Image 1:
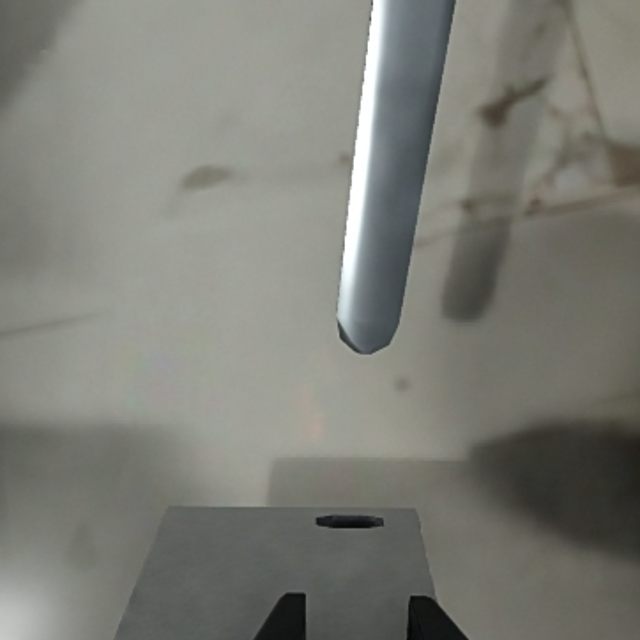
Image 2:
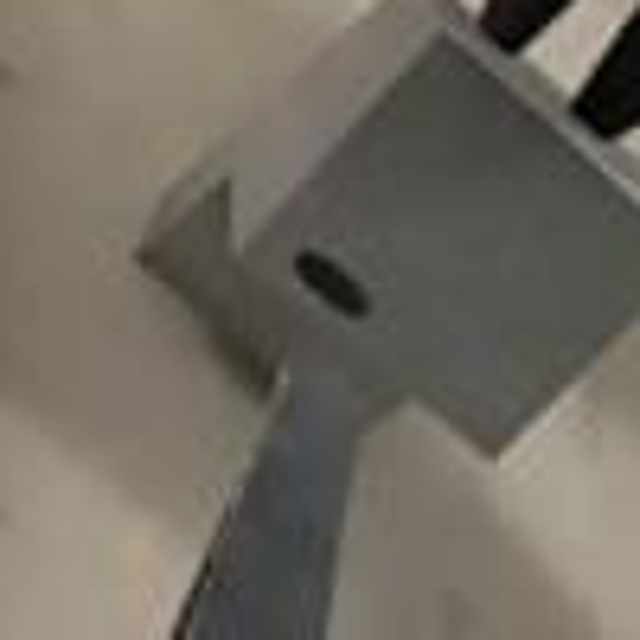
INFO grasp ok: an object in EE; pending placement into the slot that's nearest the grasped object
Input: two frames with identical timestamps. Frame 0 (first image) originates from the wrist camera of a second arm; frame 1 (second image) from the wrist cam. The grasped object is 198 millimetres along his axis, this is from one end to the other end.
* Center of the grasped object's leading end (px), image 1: (362, 351)
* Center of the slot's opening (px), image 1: (349, 521)
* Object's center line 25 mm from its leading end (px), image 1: (382, 212)
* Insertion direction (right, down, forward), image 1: [0.01, 0.98, 0.22]
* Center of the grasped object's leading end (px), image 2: (326, 380)
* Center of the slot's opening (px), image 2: (333, 284)
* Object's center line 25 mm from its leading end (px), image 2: (301, 469)
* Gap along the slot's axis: 33 mm
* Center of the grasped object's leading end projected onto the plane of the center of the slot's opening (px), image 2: (314, 281)
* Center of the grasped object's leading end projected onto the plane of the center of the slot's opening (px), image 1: (361, 518)

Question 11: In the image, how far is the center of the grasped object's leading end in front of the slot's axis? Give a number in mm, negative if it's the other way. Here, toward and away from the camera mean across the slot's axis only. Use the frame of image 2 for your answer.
+1

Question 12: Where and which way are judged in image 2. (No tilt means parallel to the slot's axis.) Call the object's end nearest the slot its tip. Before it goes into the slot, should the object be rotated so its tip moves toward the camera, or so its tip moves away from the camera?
It should be rotated so its tip moves toward the camera.

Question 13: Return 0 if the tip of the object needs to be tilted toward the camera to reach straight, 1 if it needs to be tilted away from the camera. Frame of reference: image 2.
0

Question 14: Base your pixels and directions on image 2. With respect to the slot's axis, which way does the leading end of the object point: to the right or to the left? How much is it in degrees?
9° right

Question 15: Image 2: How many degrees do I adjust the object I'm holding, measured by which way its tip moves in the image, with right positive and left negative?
-9°

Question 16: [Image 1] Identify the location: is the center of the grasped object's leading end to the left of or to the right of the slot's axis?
Right

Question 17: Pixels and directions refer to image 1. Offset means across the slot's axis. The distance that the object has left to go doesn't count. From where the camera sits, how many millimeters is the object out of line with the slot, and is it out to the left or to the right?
2 mm, to the right
